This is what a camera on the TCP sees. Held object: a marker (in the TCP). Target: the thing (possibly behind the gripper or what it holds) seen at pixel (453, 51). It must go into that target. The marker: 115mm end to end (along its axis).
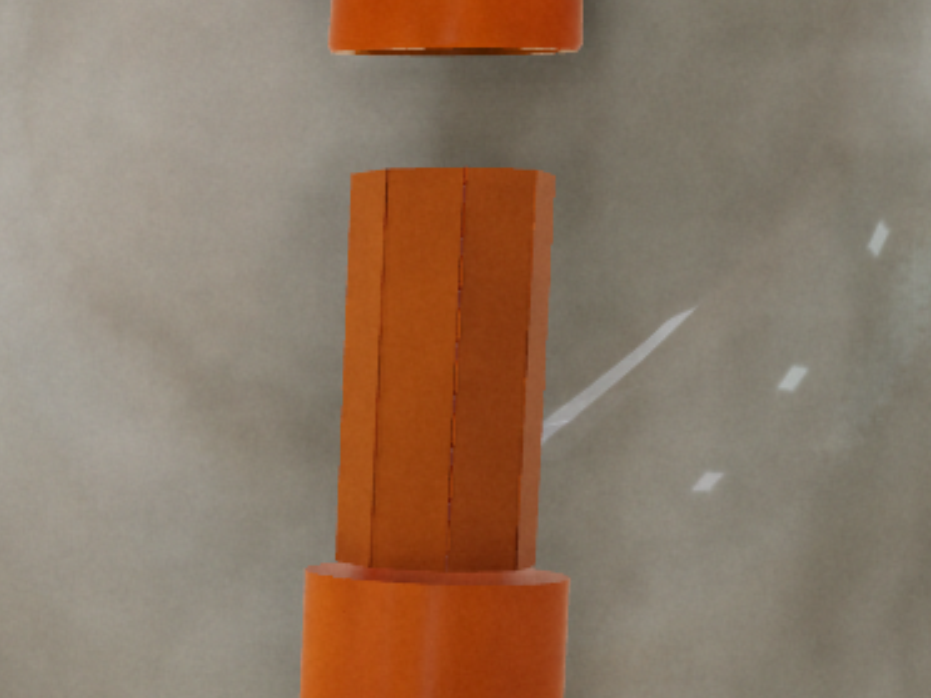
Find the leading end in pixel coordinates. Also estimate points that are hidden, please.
(452, 174)
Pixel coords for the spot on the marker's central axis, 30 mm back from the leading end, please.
(432, 615)
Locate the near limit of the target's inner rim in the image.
(453, 48)
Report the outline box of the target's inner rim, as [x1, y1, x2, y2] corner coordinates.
[347, 48, 561, 55]
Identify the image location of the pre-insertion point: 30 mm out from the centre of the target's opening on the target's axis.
(431, 469)
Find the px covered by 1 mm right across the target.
14.4
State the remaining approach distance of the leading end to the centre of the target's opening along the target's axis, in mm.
8.4 mm
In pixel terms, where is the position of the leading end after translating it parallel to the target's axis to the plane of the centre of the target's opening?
(459, 46)
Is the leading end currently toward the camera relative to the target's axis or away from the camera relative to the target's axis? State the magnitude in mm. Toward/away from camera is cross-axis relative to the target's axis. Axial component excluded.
Can't tell exactly from this view: somewhere between 28.0 mm toward and 7.0 mm toward. I'd look again from closer, or from another side.
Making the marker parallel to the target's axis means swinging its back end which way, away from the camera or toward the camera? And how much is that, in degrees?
Away, 5°
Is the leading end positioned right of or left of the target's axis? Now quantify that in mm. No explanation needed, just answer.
Right, 0.4 mm
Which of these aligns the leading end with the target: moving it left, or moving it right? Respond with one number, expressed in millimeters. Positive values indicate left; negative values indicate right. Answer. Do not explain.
0.4
